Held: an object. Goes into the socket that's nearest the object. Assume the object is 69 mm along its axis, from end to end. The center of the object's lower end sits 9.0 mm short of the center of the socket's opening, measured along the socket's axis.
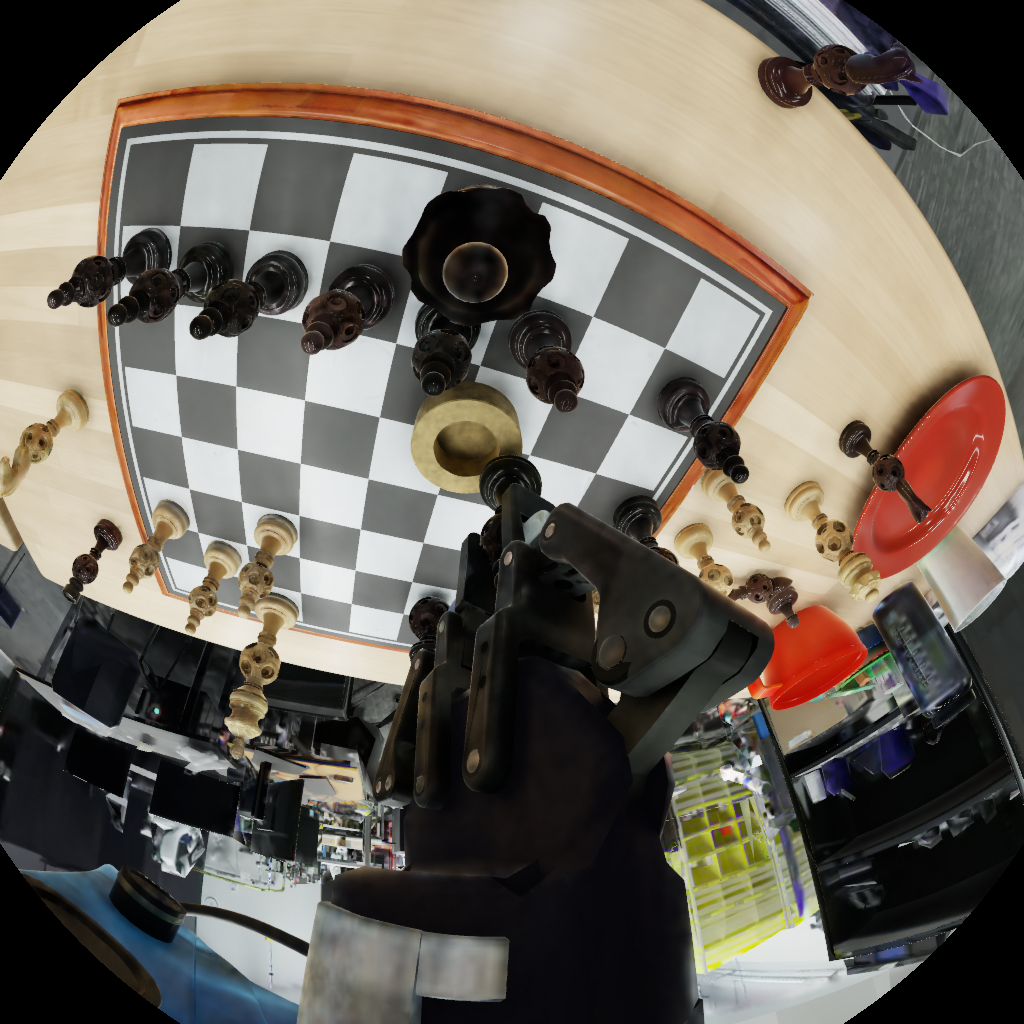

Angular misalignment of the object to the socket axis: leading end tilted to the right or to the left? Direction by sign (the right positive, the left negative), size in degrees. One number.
5
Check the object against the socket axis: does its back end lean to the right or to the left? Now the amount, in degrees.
5 deg left
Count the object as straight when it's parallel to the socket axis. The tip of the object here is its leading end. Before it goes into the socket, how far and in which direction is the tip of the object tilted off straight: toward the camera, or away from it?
7° away from the camera
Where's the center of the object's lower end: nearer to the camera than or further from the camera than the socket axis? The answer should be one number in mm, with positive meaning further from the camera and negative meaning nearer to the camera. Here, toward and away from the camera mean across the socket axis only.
13
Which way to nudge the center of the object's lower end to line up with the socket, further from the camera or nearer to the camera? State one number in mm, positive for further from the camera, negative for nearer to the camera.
-13
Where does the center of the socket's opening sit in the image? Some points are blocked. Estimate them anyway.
[466, 450]
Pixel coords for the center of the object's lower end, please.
[510, 481]
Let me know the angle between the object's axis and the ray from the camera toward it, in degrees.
30
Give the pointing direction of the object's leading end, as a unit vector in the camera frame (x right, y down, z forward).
[0.02, -0.57, 0.82]
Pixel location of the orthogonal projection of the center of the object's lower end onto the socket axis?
[466, 461]
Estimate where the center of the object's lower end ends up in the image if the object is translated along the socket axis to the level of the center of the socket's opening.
[509, 469]
